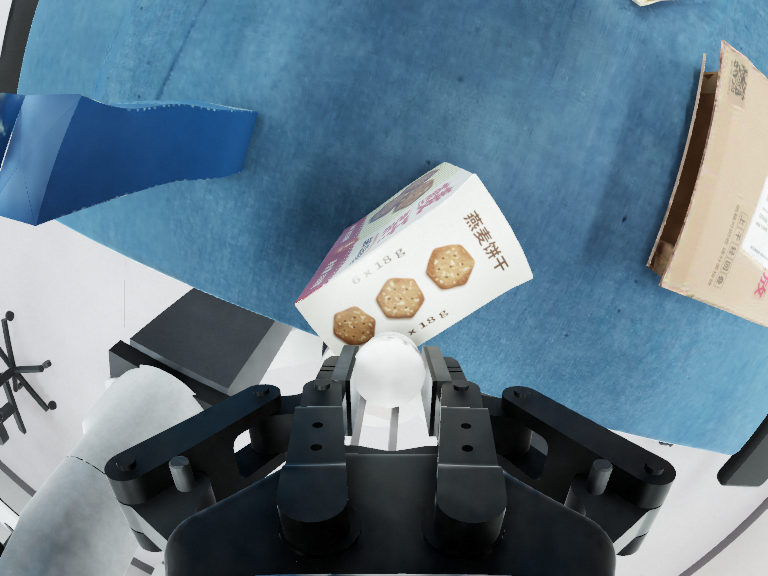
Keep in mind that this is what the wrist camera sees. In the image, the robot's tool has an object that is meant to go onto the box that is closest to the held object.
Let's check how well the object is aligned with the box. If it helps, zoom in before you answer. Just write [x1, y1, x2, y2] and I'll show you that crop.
[250, 150, 500, 400]
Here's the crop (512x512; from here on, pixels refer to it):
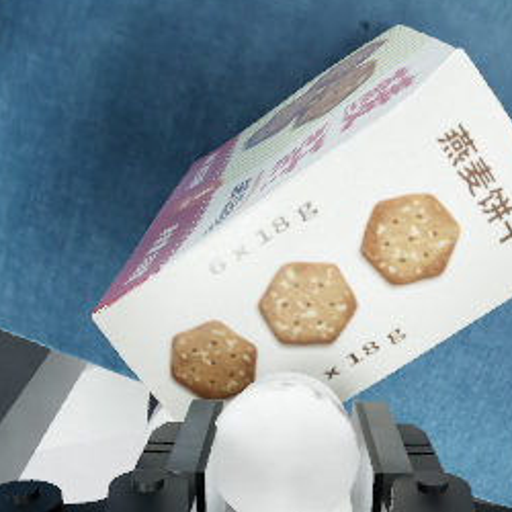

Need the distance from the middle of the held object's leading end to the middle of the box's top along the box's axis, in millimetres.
8.5

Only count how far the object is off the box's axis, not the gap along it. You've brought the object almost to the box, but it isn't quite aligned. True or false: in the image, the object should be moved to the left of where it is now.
True

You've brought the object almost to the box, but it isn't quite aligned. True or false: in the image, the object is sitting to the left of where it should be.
False

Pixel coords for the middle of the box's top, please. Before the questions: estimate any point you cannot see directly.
(280, 324)

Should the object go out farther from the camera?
No

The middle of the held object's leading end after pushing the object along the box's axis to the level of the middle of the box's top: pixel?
(290, 409)

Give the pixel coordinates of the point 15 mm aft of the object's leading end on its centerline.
(284, 449)

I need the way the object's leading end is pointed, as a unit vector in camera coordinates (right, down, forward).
[0.06, -0.05, 1.00]

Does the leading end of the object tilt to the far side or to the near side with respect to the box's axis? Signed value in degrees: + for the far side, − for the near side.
19

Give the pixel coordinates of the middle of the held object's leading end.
(288, 431)

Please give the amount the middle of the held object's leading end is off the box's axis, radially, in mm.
20.9
